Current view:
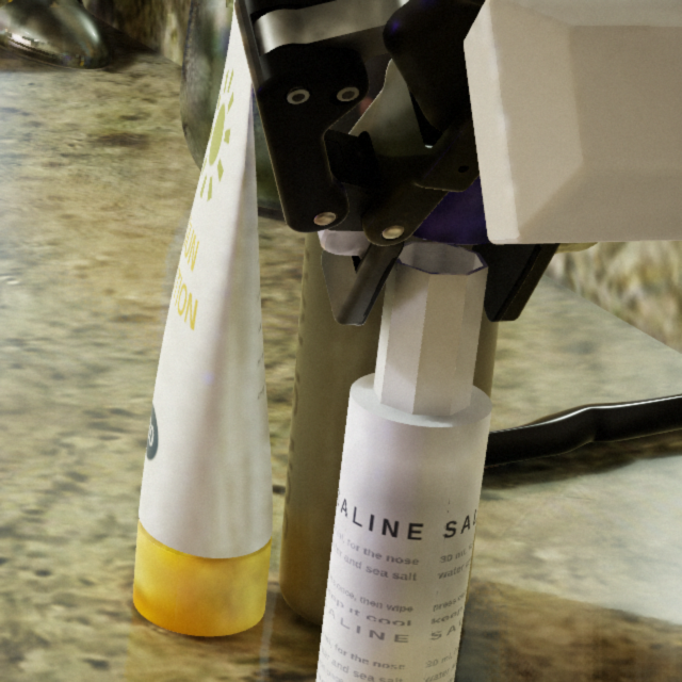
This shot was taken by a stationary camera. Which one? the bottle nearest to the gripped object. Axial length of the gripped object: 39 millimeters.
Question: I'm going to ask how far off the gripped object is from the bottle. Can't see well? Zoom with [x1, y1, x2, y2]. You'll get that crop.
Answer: [320, 120, 550, 350]
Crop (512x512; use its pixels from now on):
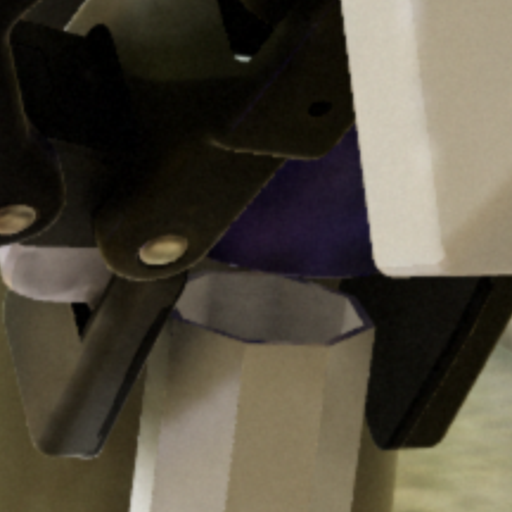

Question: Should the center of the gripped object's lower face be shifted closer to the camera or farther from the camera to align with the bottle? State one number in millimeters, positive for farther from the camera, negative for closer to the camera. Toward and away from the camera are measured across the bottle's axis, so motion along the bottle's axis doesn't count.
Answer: -2

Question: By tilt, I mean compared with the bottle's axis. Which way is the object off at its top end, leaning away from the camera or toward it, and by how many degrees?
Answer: Toward the camera, 4°

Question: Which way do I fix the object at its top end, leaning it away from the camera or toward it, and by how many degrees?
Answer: Away from the camera, 4°

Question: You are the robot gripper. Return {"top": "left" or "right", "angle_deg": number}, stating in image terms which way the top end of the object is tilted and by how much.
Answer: {"top": "right", "angle_deg": 3}

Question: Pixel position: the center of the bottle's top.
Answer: (265, 307)

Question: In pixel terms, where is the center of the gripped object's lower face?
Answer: (270, 210)

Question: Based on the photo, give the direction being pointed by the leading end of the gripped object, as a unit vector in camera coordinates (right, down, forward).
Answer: [-0.15, 0.89, 0.43]

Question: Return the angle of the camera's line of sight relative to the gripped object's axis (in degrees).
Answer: 68

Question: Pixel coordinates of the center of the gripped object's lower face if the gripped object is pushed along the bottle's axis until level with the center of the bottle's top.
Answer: (259, 300)
